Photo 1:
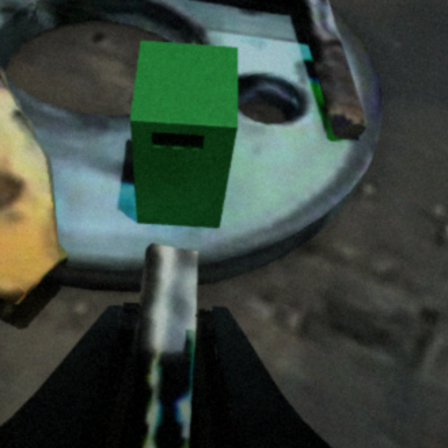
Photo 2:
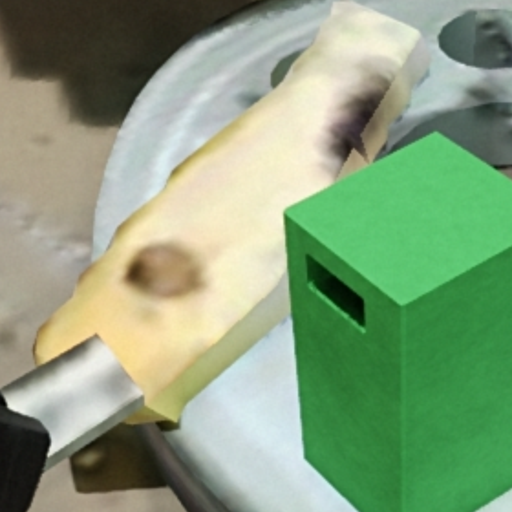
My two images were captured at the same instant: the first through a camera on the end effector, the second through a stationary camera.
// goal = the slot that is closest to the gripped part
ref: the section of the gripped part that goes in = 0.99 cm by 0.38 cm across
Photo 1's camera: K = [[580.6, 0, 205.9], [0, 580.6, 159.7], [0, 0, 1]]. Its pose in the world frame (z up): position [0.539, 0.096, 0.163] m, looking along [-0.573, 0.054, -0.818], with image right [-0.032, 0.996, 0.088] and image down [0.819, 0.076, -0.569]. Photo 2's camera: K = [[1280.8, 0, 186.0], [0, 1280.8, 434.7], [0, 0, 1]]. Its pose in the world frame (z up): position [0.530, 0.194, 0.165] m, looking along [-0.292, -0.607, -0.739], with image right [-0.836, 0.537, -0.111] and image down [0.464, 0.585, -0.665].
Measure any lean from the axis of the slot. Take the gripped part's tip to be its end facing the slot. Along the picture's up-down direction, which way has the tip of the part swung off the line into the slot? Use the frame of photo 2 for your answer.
Upward

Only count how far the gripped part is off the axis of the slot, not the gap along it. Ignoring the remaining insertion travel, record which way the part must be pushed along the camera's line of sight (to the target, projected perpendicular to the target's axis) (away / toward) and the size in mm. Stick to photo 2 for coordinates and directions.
Away, 5.0 mm

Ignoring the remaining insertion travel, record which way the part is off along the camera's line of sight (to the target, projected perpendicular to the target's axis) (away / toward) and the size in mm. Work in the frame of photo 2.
Toward, 5.0 mm

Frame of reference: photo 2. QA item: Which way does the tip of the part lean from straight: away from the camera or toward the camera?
The tip leans 4° toward the camera.

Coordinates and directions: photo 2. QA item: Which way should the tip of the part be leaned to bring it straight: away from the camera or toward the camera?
The tip should be leaned 4° away from the camera.

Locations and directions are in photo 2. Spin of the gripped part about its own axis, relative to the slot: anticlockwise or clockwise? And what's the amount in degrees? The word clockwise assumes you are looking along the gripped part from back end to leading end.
clockwise, 20 degrees

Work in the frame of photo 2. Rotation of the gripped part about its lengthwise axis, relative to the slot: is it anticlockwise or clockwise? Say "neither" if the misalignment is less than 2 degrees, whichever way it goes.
clockwise

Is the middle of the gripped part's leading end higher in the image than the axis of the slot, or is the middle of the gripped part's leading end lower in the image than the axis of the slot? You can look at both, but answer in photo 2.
higher

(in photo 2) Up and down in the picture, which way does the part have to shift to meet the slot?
Down
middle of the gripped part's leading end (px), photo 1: (172, 249)
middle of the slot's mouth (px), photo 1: (177, 141)
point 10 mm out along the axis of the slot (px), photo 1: (175, 178)
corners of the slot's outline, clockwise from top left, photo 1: (151, 132), (204, 135), (203, 150), (151, 147)
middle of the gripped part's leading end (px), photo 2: (121, 368)
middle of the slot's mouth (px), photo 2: (335, 292)
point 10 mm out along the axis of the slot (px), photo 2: (269, 328)
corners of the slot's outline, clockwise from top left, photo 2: (305, 251), (364, 299), (365, 335), (307, 286)
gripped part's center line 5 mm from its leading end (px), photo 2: (84, 391)
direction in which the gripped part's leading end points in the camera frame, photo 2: [0.82, -0.53, 0.21]
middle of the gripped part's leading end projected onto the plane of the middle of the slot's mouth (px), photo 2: (336, 255)
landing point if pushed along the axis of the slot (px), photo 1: (181, 124)

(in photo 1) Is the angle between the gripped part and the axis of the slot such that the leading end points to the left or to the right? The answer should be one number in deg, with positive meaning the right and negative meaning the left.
0

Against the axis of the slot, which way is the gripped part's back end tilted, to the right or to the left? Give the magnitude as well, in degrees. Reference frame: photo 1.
0 degrees
